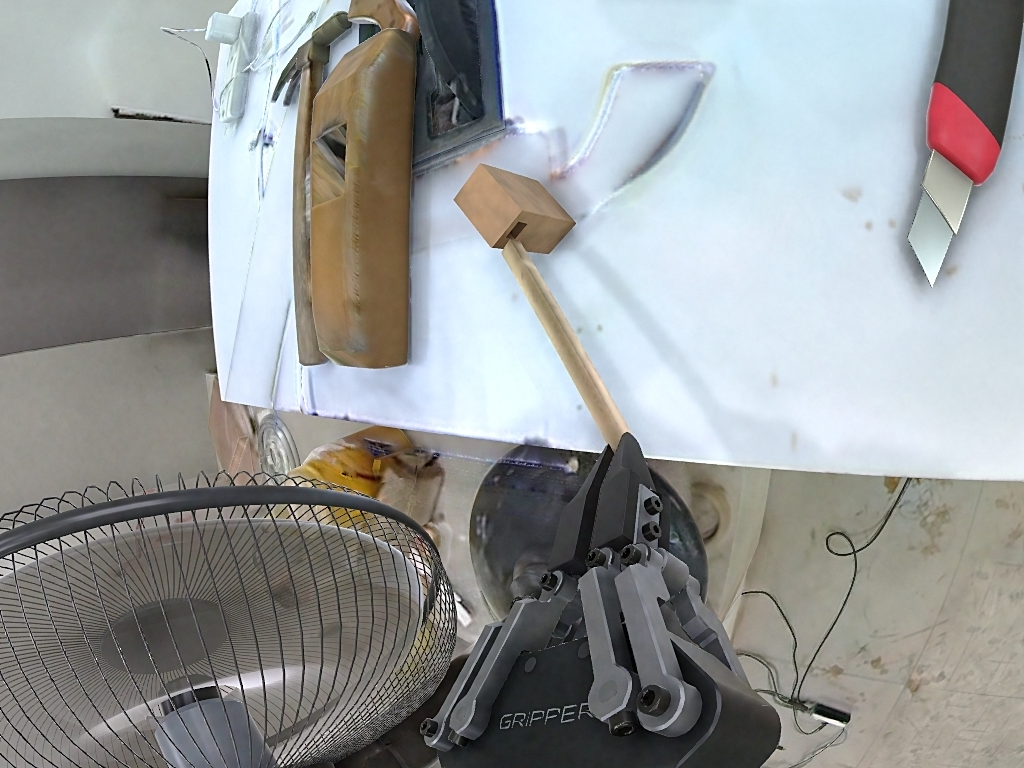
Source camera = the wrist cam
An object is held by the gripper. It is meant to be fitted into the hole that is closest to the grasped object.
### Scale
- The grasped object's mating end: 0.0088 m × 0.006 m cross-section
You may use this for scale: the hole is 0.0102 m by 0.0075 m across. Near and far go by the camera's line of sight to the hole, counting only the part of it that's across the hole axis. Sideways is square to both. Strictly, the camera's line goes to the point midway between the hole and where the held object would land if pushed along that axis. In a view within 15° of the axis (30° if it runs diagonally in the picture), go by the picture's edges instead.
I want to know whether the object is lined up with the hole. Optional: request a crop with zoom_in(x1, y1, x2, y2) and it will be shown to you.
zoom_in(460, 190, 570, 300)
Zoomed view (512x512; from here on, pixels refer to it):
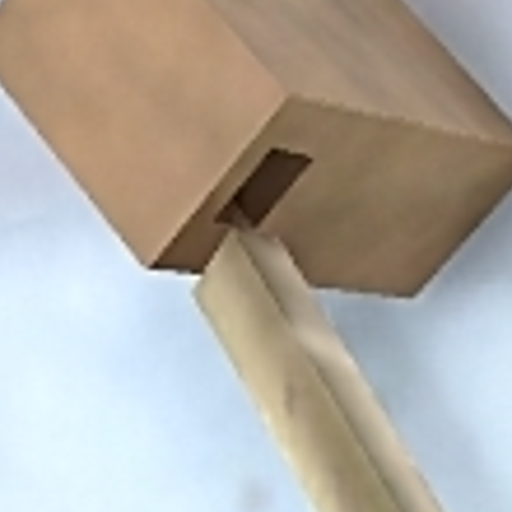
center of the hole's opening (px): (263, 189)
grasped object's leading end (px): (233, 263)
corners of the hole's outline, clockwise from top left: (272, 147), (316, 155), (255, 229), (210, 222)
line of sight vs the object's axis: 54°
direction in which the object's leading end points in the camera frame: [-0.41, -0.83, 0.37]
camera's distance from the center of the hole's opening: 22.7 cm
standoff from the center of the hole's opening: 4 mm
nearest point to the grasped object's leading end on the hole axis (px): (284, 214)
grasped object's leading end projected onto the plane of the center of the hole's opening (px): (212, 237)
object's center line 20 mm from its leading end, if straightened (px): (347, 407)

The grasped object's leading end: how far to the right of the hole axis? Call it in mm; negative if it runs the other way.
-7

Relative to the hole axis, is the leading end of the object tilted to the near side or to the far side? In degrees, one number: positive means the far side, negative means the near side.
8

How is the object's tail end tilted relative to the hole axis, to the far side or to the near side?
near side

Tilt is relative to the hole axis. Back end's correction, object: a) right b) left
a

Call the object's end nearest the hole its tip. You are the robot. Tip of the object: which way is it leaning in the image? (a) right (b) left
a
